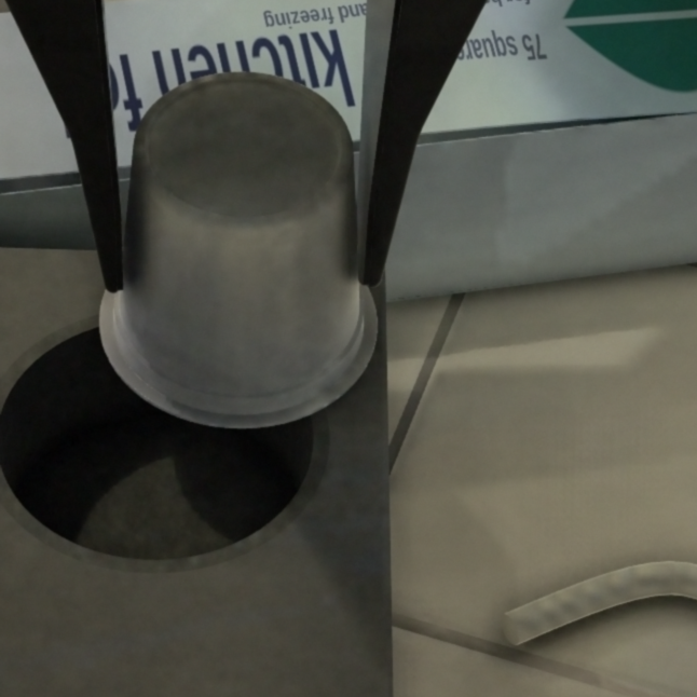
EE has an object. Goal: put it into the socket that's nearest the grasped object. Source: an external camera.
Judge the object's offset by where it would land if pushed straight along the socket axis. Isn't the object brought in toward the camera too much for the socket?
No
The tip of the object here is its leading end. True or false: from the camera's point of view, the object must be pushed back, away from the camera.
False
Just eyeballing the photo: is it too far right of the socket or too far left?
It's too far right.
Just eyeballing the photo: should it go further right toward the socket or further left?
It should go further left.
